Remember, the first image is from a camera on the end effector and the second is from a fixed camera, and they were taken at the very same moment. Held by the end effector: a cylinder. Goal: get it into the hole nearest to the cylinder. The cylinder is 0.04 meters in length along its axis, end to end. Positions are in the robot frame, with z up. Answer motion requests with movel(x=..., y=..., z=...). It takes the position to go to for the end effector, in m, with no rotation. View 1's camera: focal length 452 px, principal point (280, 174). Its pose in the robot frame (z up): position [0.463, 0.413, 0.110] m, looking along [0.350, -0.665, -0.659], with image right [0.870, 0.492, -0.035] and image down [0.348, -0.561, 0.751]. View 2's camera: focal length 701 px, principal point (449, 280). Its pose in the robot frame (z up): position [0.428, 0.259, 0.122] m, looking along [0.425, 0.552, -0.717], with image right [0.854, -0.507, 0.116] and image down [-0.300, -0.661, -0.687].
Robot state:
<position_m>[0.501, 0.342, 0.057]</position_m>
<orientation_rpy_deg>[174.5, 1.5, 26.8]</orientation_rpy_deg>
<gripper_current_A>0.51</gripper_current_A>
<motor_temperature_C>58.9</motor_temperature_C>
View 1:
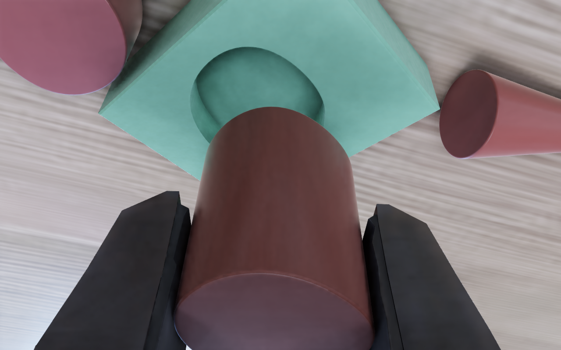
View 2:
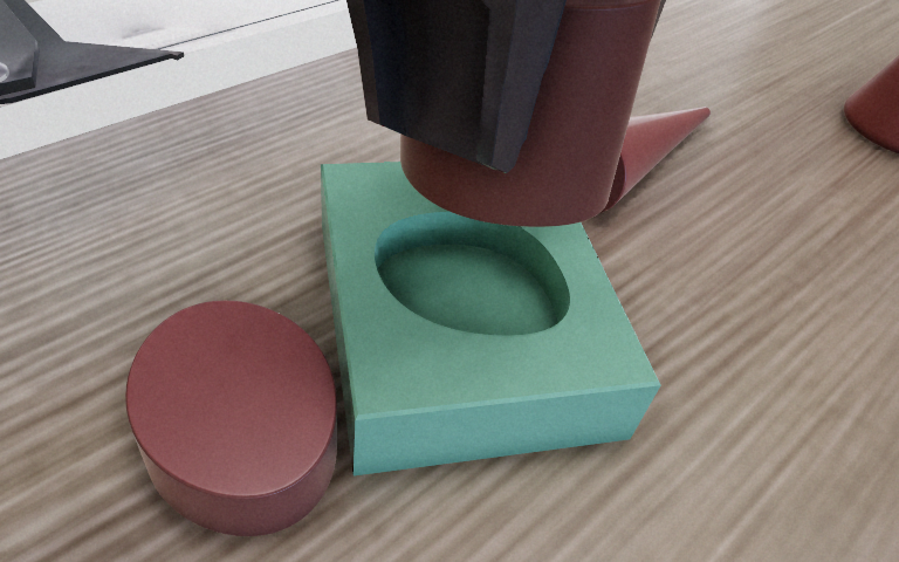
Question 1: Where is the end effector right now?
[0.501, 0.342, 0.057]
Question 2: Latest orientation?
[174.5, 1.5, 26.8]
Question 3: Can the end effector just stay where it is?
movel(x=0.501, y=0.342, z=0.057)
